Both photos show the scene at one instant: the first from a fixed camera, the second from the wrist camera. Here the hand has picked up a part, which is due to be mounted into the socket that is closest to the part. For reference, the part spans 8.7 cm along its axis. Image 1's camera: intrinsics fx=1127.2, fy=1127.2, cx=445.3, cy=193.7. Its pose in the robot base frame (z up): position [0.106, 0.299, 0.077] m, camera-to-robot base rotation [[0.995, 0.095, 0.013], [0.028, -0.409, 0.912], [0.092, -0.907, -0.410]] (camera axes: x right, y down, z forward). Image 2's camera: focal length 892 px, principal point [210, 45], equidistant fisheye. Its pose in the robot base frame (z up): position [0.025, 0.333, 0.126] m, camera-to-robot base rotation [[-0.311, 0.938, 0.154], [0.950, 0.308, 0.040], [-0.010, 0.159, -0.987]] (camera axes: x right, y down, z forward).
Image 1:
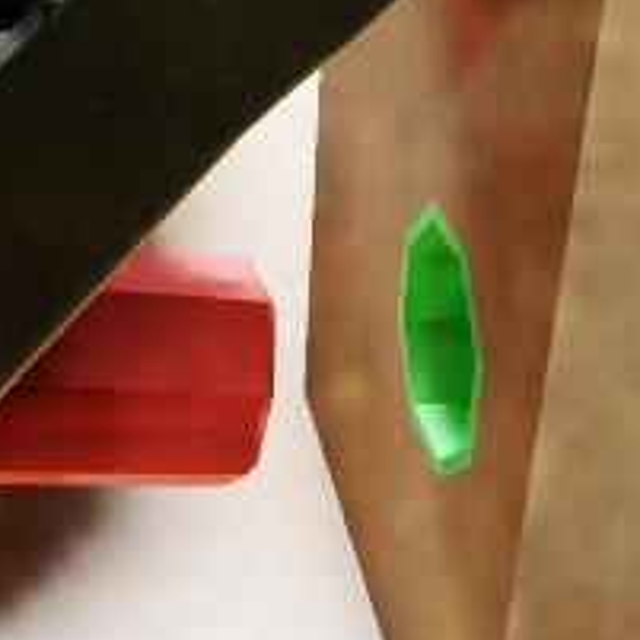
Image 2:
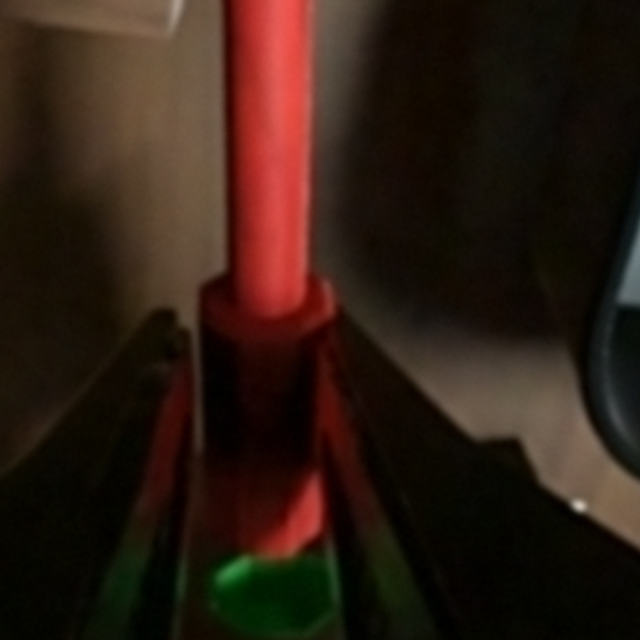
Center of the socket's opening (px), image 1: [435, 340]
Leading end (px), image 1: [250, 372]
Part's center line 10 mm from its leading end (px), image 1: [92, 364]
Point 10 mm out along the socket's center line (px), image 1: [295, 351]
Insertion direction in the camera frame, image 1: [0.95, -0.04, 0.30]
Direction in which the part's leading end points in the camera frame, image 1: [0.92, 0.11, 0.38]
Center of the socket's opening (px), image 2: [275, 590]
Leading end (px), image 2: [261, 519]
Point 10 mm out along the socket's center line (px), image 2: [277, 537]
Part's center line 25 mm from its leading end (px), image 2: [264, 374]
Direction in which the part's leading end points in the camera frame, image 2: [0.02, 0.95, 0.32]
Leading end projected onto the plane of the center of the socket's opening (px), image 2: [259, 591]
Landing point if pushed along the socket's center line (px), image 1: [444, 355]
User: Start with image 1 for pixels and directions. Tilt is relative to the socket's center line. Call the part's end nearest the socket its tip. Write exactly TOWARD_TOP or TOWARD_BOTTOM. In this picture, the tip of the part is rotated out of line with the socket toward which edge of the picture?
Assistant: TOWARD_BOTTOM
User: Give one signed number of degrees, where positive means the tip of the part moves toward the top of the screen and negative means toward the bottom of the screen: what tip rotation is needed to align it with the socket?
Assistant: 8
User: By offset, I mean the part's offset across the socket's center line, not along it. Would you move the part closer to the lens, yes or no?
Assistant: No
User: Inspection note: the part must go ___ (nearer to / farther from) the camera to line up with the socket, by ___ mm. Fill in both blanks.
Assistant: Farther from, 1.8 mm
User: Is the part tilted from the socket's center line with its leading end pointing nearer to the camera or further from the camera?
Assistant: Further
